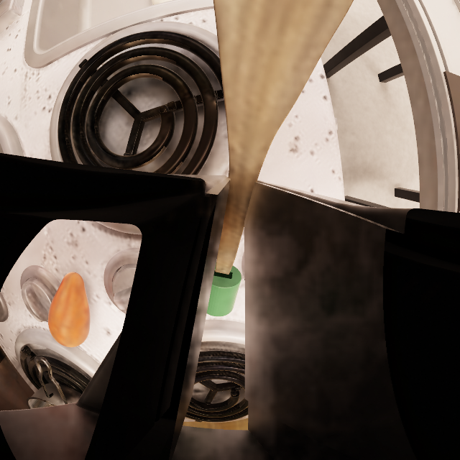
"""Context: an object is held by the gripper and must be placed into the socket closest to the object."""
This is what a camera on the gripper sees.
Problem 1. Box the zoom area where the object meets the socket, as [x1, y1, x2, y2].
[170, 210, 270, 310]
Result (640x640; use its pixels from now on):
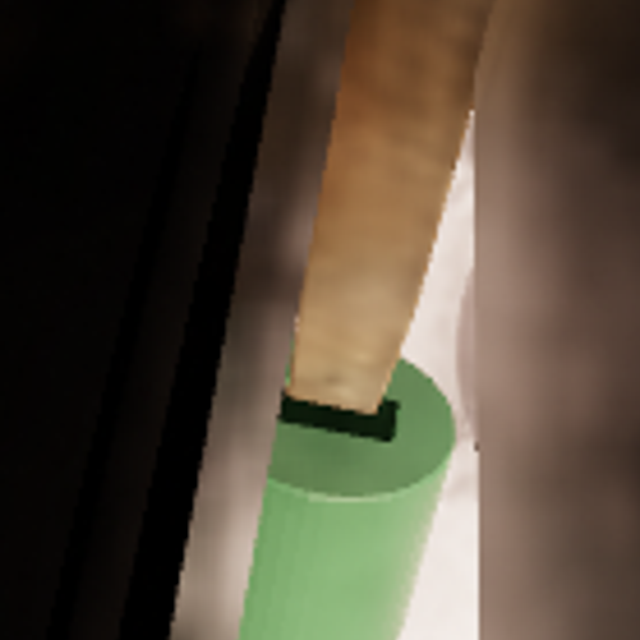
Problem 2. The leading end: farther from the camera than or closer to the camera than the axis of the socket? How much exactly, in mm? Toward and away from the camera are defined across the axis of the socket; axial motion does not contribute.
2.6 mm closer
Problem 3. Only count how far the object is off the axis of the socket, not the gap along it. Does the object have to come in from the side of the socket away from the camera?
No
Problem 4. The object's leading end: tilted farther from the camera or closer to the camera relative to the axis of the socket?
Farther
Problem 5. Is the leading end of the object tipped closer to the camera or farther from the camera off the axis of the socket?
Farther
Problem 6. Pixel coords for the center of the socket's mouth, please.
[332, 409]
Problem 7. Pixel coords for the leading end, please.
[334, 391]
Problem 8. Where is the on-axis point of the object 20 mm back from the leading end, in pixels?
[360, 264]
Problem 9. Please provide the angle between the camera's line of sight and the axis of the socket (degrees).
50.0
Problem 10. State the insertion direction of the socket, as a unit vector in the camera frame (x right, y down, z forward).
[-0.17, 0.86, 0.49]
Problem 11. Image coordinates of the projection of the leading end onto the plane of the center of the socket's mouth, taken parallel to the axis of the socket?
[326, 428]
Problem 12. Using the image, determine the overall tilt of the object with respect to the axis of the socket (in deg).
23.2
